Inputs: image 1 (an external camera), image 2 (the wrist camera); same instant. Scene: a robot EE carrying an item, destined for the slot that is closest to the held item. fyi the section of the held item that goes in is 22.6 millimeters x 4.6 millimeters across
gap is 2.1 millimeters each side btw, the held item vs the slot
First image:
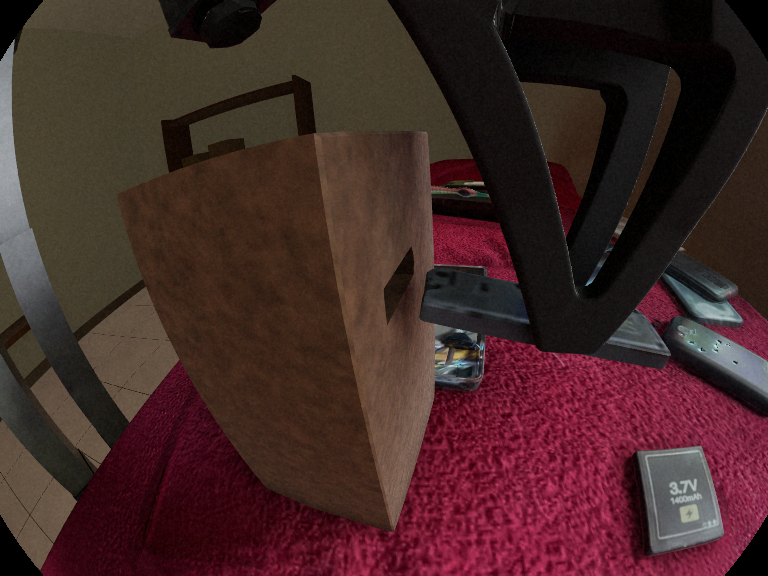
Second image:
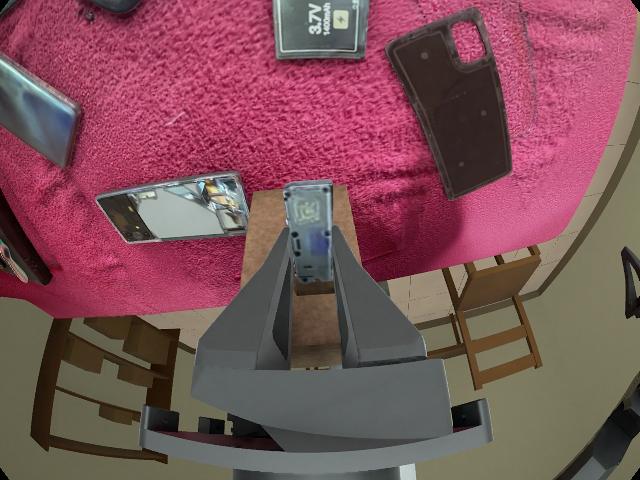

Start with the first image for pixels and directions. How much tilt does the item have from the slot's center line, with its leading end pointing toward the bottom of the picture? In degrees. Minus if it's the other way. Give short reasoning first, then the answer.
Leading end at [421, 288]
50 mm back along its center line: [607, 326]
If it were straight, that would be at [617, 301]
The difference has a component of 26.5 px toward the bottom of the picture
At about 4.02 px/mm, that's 26.5 / 4.02 = 6.6 mm
Its rear end leans asin(6.6 / 50) = 8° that way, so its leading end points toward the top of the picture
Final answer: -8

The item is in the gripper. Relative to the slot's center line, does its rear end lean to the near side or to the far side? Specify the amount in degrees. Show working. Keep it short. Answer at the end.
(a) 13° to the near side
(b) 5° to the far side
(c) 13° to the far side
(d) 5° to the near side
If it were straight, the item would be seen about 79° from end-on
It's seen about 84° from end-on
Its rear end leans 84 - 79 = 5° to the far side, so its leading end points to the near side
Final answer: b
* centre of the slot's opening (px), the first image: [401, 279]
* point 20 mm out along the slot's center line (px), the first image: [484, 284]
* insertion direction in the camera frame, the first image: [-0.95, -0.06, 0.31]
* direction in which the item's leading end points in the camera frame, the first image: [-0.95, -0.19, 0.23]
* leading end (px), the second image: [314, 280]
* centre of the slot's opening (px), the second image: [316, 288]
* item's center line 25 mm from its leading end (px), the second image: [312, 250]
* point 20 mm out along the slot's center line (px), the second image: [314, 270]
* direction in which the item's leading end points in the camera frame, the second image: [0.04, 0.74, 0.67]
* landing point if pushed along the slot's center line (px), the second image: [315, 284]
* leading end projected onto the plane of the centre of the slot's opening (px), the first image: [402, 287]
